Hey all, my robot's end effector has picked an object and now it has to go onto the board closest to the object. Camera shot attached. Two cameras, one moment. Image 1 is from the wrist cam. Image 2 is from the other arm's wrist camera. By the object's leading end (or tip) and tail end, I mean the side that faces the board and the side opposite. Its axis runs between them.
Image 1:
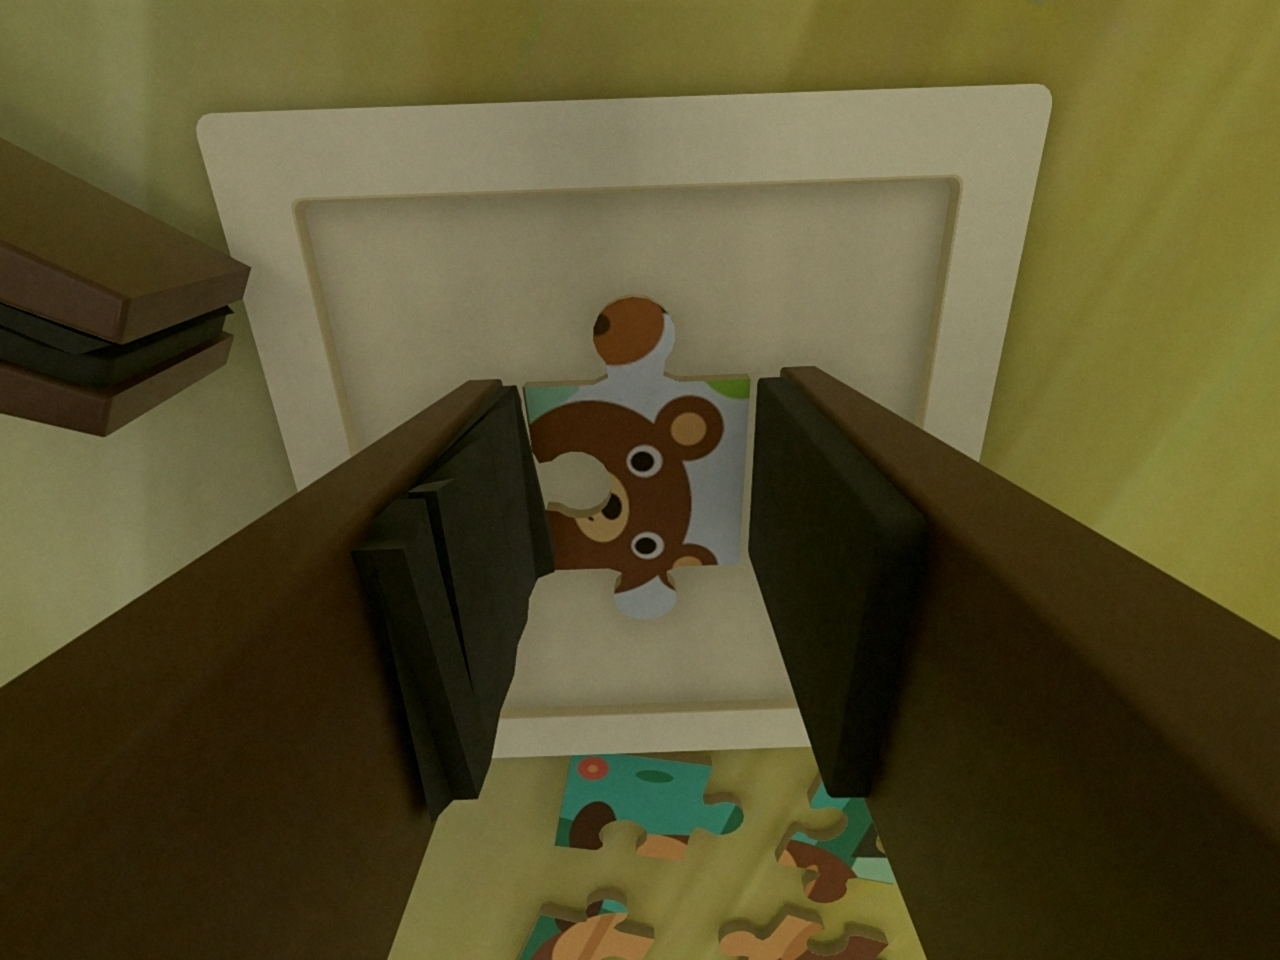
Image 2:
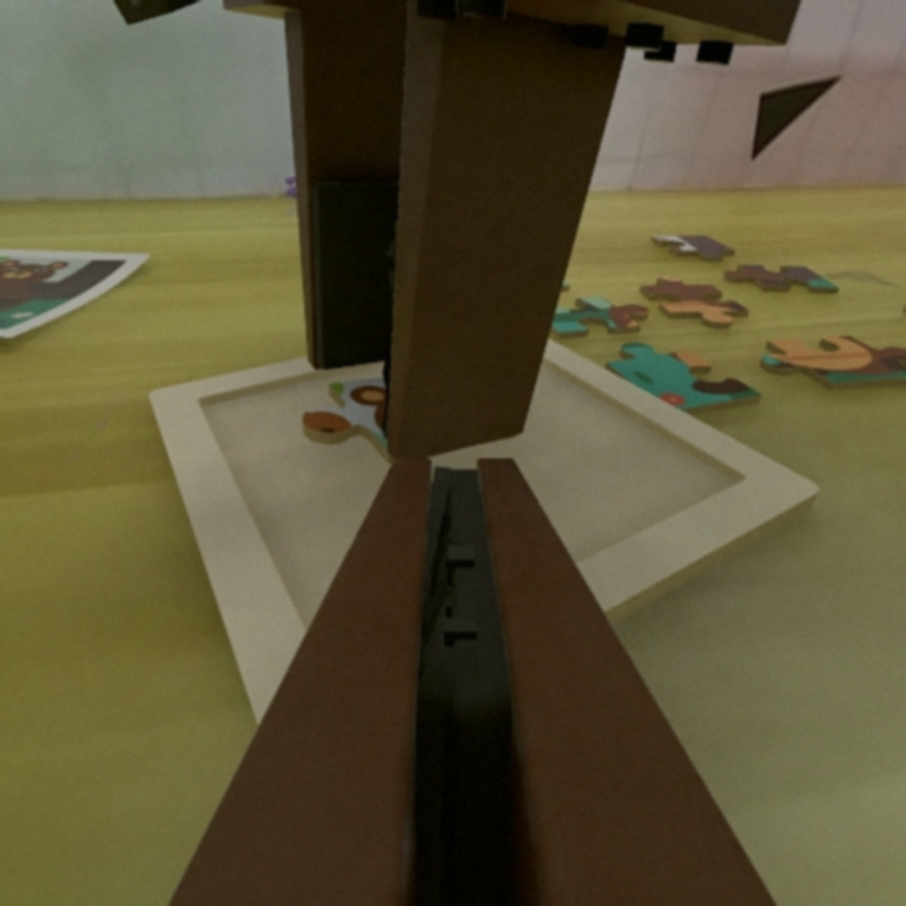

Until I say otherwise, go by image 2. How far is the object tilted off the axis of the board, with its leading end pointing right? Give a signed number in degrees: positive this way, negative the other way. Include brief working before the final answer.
Leading end at (420, 415)
10 mm back along its center line: (425, 371)
If it were straight, that would be at (419, 372)
The difference has a component of 6.0 px right
At about 4.99 px/mm, that's 6.0 / 4.99 = 1.2 mm
Its tail end leans asin(1.2 / 10) = 7° that way, so its leading end points left
So: -7

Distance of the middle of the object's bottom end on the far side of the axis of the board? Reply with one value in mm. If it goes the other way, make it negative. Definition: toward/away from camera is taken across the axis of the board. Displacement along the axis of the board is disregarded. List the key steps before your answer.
Image 2: leading end at (420, 415), board at (446, 443)
Image 1: leading end at (640, 475), board at (638, 493)
Let g be the gap along the axis, d the offset away from image 2's camera, and s the offset to the right in image 2
s ≈ -5.7 mm
In image 2 it looks 5.8 mm out along the axis: 0.83 g + 0.55 d + 0.02 s = 5.8
In image 1 it looks 0.4 mm across the axis (right is positive): 0.87 d - 0.49 s = 0.4
Solving: g = 8.9 mm, d = -2.8 mm
So: -2.8

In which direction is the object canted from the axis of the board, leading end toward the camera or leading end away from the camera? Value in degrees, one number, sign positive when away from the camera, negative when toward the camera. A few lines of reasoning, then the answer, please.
If it were straight, the object would be seen about 59° from end-on
It's seen about 62° from end-on
Its tail end leans 62 - 59 = 3° away from the camera, so its leading end points toward the camera
So: -3

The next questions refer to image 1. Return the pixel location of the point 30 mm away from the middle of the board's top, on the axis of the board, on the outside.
(641, 594)

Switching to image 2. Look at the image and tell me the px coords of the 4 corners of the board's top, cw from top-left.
(198, 407), (495, 336), (746, 486), (332, 693)

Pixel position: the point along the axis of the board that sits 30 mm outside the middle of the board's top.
(447, 314)

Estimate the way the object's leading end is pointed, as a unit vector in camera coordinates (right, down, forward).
[-0.13, 0.84, 0.52]

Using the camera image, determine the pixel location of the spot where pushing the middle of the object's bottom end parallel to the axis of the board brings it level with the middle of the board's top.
(421, 450)

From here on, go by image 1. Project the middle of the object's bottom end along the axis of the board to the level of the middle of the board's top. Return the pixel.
(639, 457)

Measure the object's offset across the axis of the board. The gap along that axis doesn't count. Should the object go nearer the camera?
No
